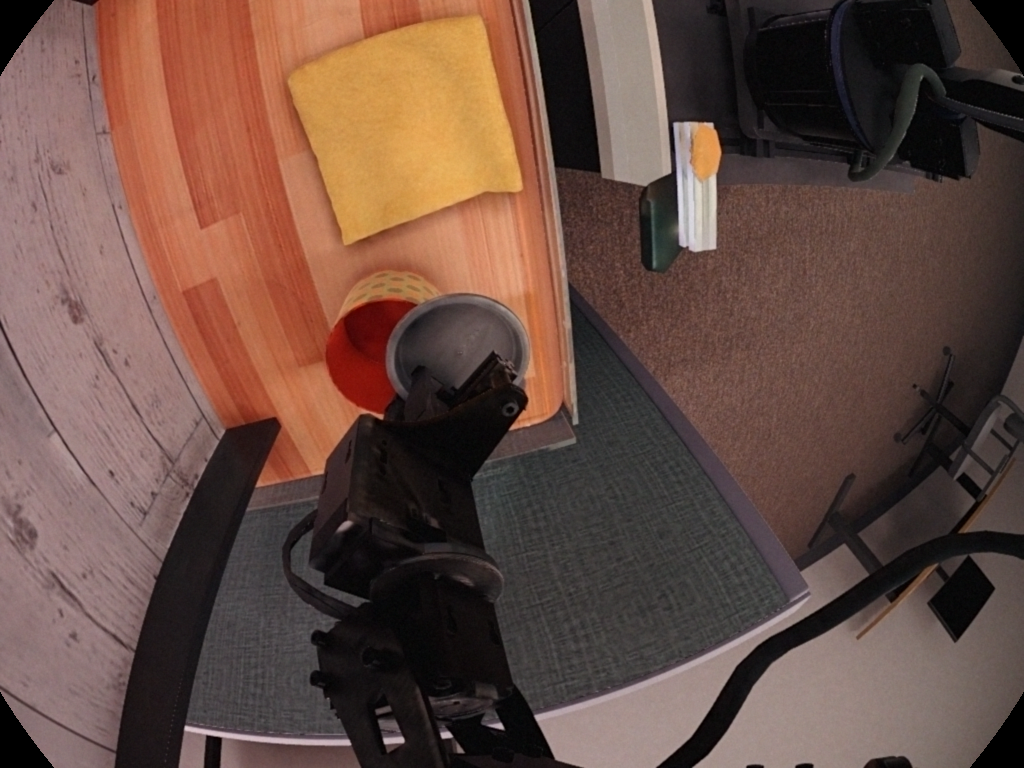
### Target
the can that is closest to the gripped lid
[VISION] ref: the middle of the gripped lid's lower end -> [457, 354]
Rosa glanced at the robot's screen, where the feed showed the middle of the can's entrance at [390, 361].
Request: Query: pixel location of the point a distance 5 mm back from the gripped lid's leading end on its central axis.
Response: [458, 359]
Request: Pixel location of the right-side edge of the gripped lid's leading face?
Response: [516, 351]
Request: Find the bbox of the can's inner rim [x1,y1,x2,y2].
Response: [327, 300, 453, 413]
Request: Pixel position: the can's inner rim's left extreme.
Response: [327, 364]
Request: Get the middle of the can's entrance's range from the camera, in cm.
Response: 20.0 cm
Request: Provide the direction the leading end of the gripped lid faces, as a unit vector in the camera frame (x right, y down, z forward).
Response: [-0.21, -0.59, 0.78]
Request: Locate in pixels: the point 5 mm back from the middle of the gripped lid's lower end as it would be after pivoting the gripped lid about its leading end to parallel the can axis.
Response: [458, 359]
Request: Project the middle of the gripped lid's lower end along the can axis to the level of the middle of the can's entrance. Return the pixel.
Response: [456, 348]
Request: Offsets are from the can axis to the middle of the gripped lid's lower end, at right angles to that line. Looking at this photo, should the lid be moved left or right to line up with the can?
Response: It should be moved left.
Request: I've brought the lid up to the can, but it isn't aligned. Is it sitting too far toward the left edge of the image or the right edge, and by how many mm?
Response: The right edge, 32 mm
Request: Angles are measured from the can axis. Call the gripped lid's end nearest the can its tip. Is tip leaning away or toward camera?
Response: toward
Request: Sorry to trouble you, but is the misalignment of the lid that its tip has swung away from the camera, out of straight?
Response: No
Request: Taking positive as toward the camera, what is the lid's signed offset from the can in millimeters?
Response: +5 mm
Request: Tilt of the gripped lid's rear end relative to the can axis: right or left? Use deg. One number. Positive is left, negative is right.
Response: -1
